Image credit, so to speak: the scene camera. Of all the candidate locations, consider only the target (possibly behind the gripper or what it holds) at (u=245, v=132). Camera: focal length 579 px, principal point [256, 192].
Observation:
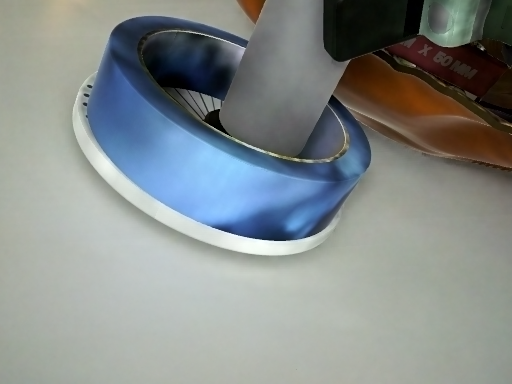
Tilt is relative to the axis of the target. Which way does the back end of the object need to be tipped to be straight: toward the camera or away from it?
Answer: The back end needs to be tipped away from the camera.

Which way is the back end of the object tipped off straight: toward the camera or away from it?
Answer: The back end is tipped toward the camera.

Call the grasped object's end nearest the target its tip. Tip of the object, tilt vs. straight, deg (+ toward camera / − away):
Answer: -4°

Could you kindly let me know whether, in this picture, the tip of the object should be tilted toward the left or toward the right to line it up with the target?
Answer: The tip should be tilted toward the left.

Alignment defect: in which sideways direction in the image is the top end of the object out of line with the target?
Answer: Left

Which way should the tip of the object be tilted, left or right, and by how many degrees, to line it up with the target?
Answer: Left, 3 degrees

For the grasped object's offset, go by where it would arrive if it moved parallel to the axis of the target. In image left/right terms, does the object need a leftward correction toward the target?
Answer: Yes

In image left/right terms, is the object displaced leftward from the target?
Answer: No
